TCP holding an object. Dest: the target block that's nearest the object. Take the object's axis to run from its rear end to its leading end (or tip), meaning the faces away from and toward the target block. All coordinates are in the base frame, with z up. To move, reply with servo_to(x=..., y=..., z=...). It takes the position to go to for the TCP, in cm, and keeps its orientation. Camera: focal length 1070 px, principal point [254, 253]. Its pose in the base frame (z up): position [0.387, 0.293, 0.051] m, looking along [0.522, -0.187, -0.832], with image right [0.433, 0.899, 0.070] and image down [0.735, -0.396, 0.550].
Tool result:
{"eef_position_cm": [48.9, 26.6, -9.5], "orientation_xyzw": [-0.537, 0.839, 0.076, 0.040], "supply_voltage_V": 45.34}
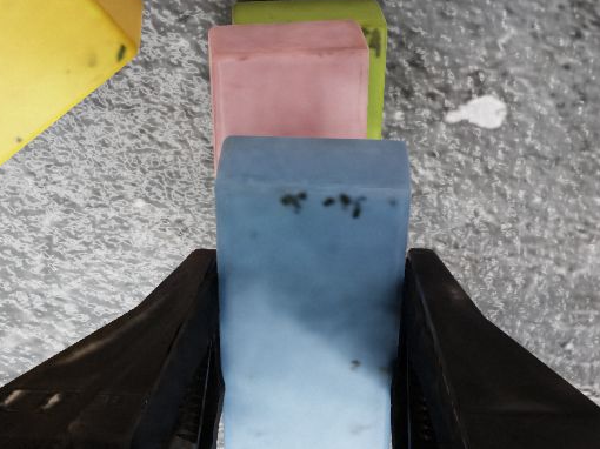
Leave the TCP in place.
servo_to(x=48.9, y=26.6, z=-9.5)
